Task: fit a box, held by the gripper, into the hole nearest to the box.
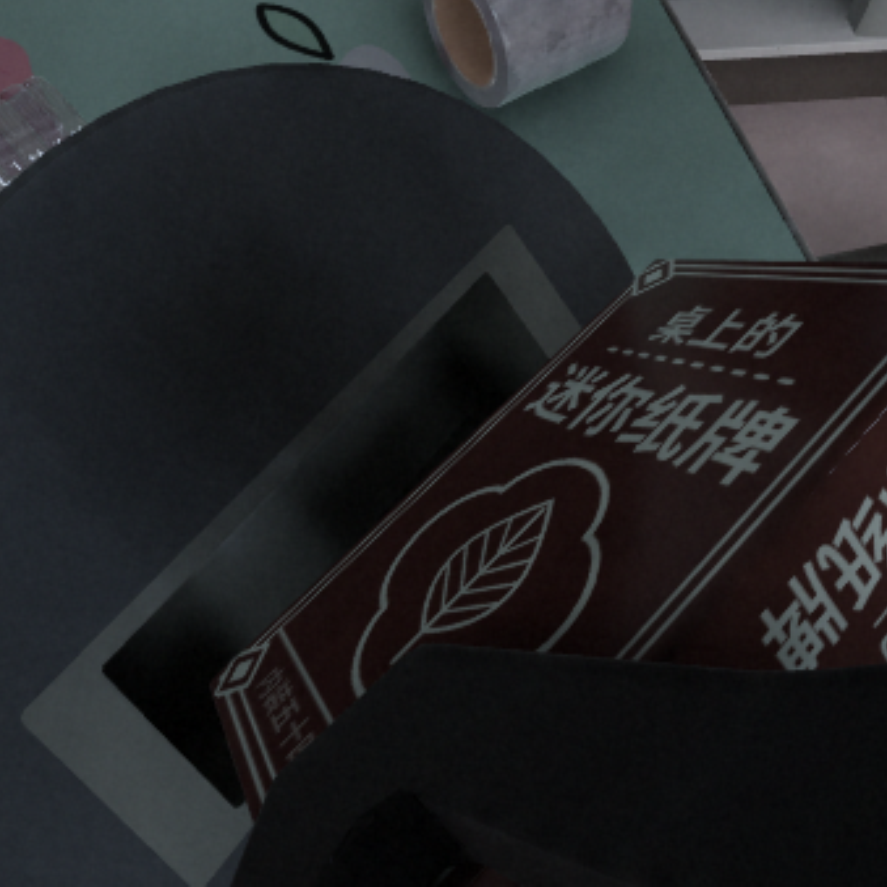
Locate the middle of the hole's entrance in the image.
(377, 507)

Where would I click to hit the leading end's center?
(505, 516)

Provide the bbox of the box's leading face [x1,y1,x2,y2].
[205, 256, 742, 816]

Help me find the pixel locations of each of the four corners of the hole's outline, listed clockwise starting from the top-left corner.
(486, 270), (573, 393), (236, 811), (98, 669)

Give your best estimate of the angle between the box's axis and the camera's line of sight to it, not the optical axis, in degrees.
30°

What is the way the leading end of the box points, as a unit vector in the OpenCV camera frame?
[-0.37, -0.01, 0.93]

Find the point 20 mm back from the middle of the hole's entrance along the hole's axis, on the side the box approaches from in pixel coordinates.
(474, 526)

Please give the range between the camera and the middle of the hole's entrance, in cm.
11.4 cm

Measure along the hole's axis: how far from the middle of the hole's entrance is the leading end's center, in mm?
21.0 mm

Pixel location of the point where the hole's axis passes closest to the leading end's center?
(480, 527)

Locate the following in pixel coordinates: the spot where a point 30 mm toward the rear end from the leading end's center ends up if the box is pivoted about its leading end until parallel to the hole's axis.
(747, 558)

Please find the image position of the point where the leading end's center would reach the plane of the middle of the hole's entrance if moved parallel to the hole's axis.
(399, 498)

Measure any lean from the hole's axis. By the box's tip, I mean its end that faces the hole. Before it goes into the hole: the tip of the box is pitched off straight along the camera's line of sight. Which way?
Away from the lens

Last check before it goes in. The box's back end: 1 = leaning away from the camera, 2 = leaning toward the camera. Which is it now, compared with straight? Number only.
2

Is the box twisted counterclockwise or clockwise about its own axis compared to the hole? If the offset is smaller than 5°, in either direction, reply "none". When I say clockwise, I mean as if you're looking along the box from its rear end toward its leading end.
none

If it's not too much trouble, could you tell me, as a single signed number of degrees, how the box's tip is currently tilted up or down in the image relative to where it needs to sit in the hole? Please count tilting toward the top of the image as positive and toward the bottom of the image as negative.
+11°

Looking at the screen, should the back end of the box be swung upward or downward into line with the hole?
upward

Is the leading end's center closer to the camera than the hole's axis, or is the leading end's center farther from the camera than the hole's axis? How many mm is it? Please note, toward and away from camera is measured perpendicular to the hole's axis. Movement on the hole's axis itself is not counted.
Farther, 2.9 mm

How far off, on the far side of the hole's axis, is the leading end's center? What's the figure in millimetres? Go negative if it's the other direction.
2.9

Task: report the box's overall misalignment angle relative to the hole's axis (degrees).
14°
